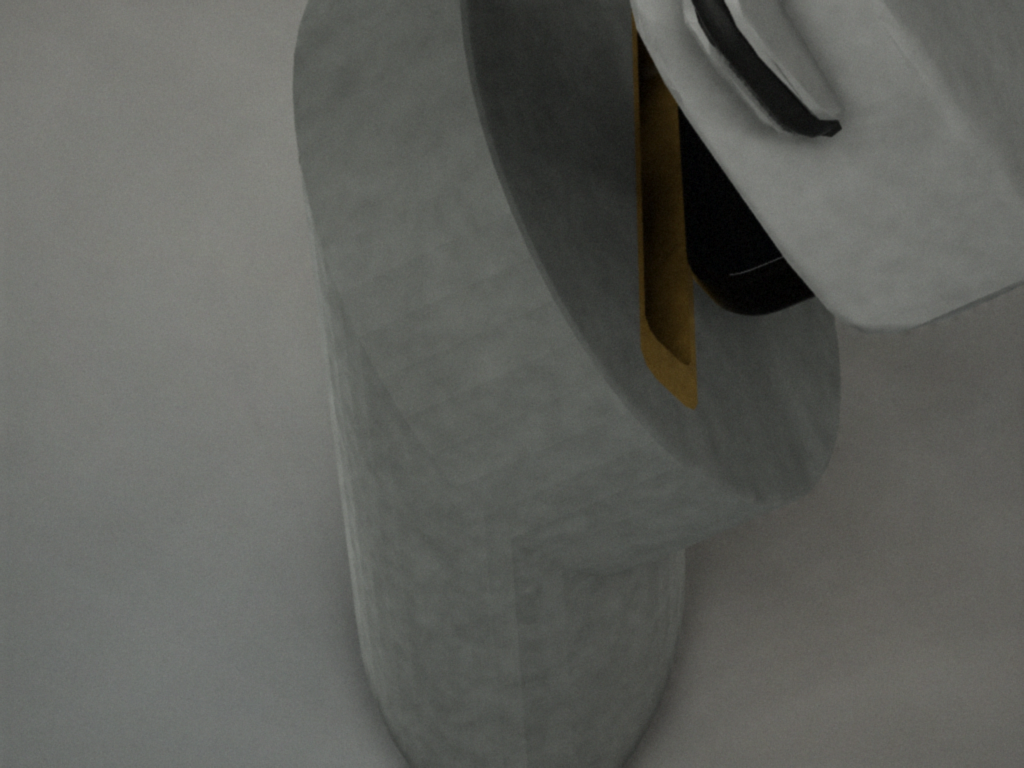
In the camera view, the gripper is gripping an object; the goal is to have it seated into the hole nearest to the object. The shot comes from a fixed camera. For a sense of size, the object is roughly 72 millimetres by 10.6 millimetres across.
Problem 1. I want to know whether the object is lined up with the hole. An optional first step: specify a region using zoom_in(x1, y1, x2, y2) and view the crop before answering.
zoom_in(270, 0, 890, 620)
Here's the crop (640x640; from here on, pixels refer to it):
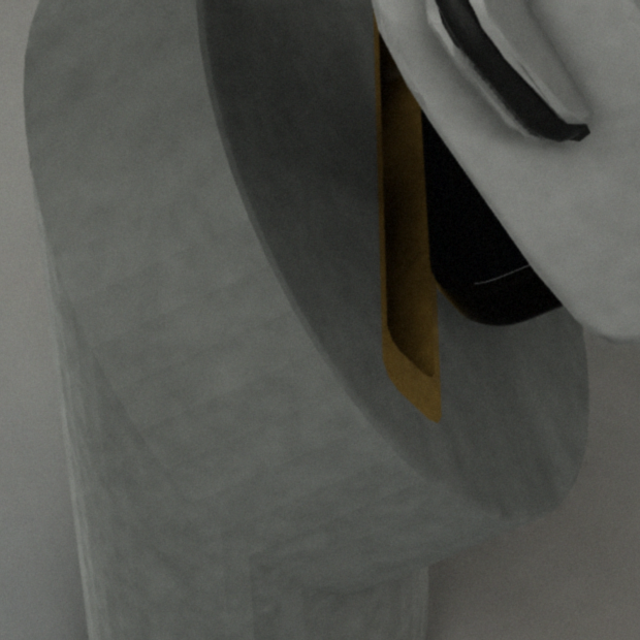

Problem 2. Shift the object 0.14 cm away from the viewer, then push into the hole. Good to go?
Not yet. Swing the object's back end 2° toward the top of the picture and 2° toward the viewer, pivoting on its leading end. Then make that move, and push it straight in.
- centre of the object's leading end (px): [432, 172]
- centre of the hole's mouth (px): [405, 190]
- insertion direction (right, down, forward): [-0.82, 0.37, 0.44]
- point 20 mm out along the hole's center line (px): [506, 143]
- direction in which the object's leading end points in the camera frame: [-0.85, 0.35, 0.40]
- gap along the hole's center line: 0.64 cm
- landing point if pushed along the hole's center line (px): [400, 187]
